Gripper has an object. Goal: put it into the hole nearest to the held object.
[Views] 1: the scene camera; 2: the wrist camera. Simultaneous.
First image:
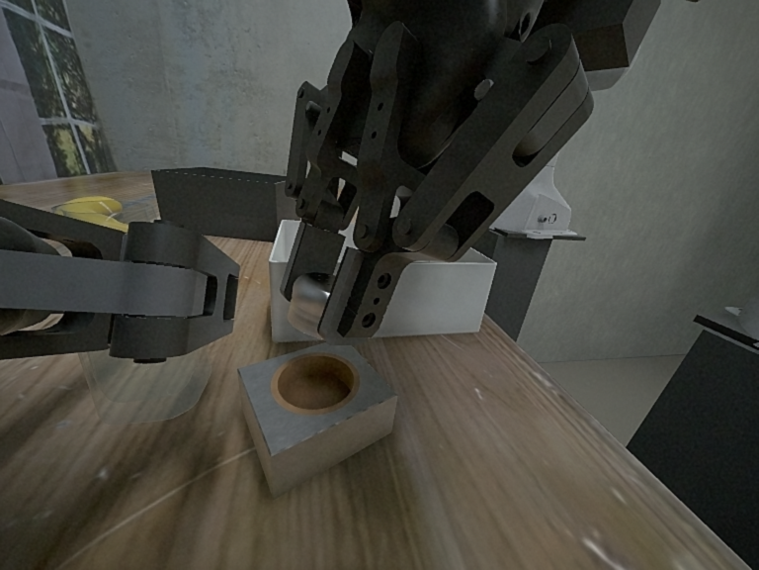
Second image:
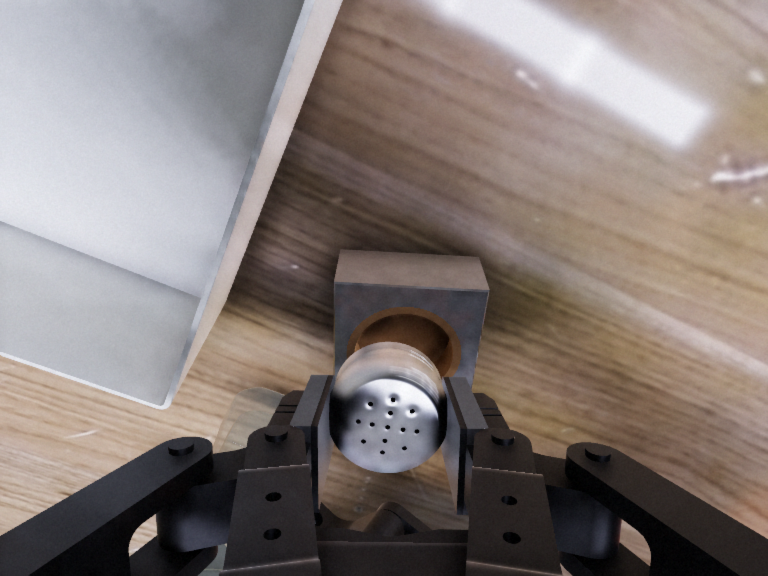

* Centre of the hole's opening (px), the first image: (316, 379)
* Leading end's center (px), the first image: (324, 322)
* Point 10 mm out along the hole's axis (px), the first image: (317, 362)
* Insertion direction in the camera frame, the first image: [-0.10, 0.91, 0.41]
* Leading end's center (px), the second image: (388, 392)
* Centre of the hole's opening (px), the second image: (403, 355)
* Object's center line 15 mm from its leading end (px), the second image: (387, 416)
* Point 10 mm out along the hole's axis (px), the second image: (404, 373)
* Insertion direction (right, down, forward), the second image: [0.01, -0.50, 0.87]
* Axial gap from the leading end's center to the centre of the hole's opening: 26.8 mm
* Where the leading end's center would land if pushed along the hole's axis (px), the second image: (389, 341)
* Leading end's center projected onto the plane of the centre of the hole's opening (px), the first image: (322, 368)
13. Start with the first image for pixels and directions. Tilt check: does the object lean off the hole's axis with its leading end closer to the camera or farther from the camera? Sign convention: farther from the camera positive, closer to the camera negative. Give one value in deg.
-8
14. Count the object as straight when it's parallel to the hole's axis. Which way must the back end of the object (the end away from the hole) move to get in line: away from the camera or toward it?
Toward it
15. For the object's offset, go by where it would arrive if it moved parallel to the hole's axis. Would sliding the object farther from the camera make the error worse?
Yes
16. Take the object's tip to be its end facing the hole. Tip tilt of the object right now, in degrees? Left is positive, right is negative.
+13°
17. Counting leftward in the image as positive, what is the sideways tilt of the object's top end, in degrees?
-13°
